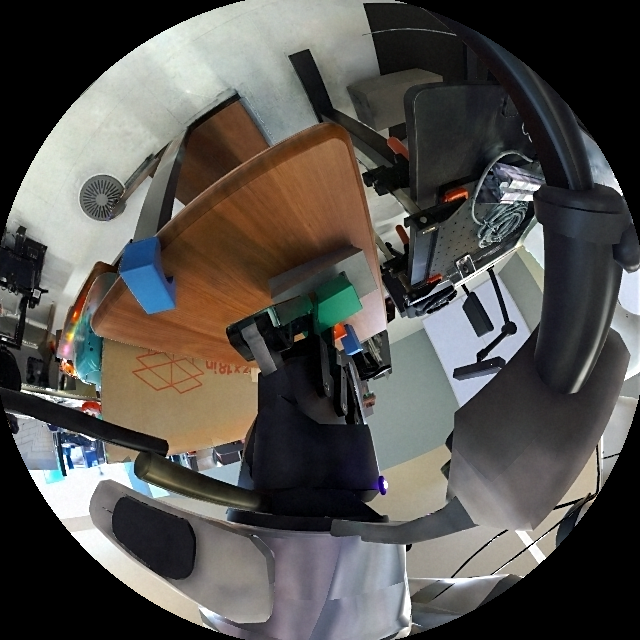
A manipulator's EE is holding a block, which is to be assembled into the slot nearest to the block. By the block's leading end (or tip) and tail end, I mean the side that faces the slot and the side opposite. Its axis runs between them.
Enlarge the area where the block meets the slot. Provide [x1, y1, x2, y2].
[250, 240, 390, 380]
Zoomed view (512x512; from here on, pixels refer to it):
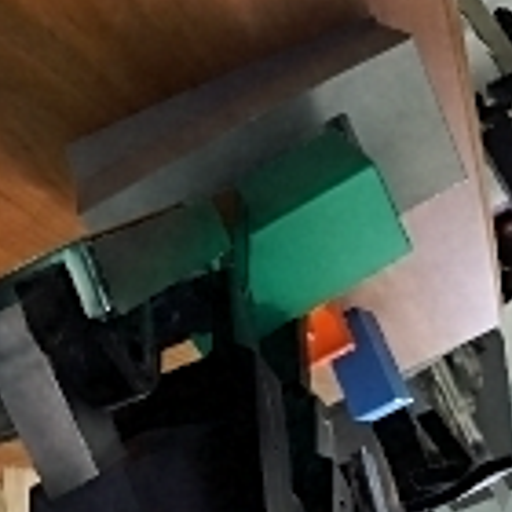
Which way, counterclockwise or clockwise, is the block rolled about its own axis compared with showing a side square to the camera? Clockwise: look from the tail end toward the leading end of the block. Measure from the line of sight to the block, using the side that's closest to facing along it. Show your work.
Across its leading end, its midline runs from (165, 278) to (354, 167)
Square to the camera, that would run from (168, 282) to (352, 162)
So it's rolled about 3° clockwise
Answer: Clockwise
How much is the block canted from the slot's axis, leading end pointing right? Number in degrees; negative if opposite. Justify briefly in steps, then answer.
Leading end at (260, 222)
20 mm back along its center line: (281, 254)
If it were straight, that would be at (278, 250)
The difference has a component of 3.0 px right
At about 3.92 px/mm, that's 3.0 / 3.92 = 0.8 mm
Its tail end leans asin(0.8 / 20) = 2° that way, so its leading end points left
Answer: -2
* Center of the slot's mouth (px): (268, 209)
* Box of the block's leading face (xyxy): [139, 125, 373, 315]
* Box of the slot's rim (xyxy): [145, 111, 384, 304]
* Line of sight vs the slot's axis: 24 degrees
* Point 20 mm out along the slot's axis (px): (287, 235)
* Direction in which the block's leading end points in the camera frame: [-0.26, -0.47, 0.85]
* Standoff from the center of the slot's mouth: 3.5 mm
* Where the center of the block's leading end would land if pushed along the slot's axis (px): (257, 217)
